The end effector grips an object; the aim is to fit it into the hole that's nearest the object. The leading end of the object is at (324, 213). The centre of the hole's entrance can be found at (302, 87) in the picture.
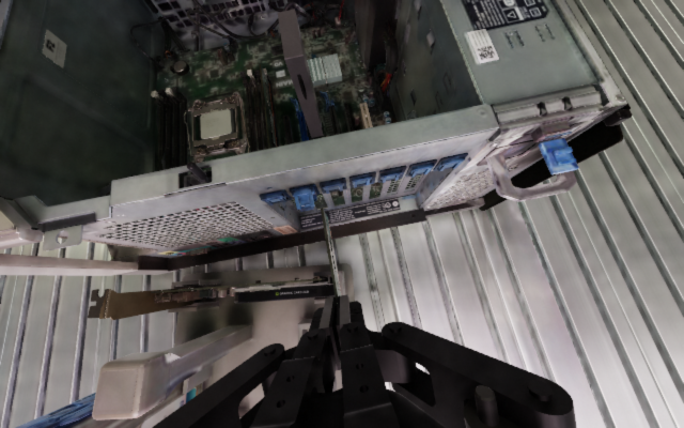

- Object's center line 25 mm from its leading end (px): (330, 247)
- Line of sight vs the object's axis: 75.2°
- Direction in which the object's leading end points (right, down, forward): [-0.18, -0.95, 0.24]
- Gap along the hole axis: 134 mm
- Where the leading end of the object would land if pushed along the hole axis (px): (300, 70)
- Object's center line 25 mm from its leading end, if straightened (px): (330, 247)

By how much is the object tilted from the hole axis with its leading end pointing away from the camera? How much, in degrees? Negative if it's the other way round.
-1.3

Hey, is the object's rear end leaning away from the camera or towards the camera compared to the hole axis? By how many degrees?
1.3° away

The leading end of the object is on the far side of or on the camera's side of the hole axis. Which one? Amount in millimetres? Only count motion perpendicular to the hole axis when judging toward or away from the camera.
19 mm to the camera's side

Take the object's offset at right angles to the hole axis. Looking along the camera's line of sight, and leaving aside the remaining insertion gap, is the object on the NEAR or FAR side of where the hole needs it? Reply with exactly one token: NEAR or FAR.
NEAR
